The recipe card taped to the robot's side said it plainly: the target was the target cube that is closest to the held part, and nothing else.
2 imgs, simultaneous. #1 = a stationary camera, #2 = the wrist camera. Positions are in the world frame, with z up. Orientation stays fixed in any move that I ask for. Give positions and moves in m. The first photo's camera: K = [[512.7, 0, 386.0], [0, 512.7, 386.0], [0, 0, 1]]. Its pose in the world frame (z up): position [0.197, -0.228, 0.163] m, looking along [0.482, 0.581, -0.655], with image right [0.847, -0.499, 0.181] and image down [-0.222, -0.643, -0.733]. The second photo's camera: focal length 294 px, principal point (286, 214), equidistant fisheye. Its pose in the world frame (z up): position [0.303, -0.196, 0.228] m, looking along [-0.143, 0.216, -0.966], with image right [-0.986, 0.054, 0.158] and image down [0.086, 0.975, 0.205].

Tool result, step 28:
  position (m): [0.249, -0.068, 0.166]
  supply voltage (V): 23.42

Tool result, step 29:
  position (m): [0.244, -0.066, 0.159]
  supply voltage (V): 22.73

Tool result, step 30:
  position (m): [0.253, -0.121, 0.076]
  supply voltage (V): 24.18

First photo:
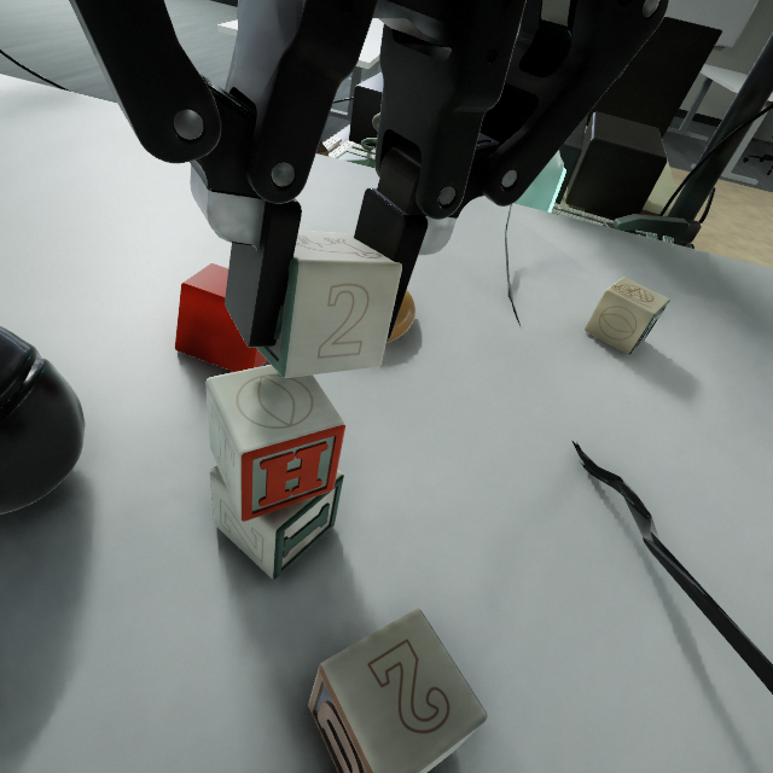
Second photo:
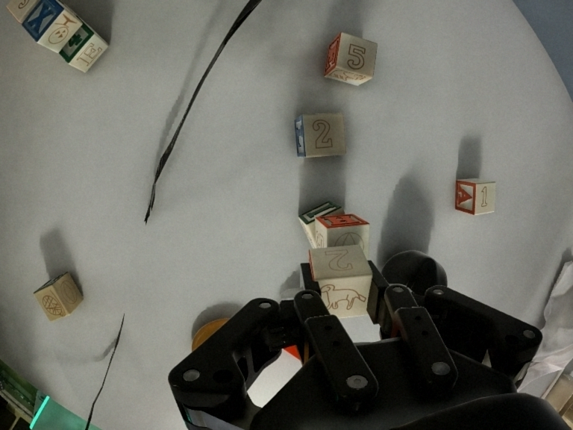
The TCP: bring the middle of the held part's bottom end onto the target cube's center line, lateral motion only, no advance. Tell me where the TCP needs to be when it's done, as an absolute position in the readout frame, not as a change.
[0.240, -0.128, 0.076]
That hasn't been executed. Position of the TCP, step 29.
[0.244, -0.066, 0.159]
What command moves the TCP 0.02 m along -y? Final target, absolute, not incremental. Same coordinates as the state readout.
[0.253, -0.141, 0.076]
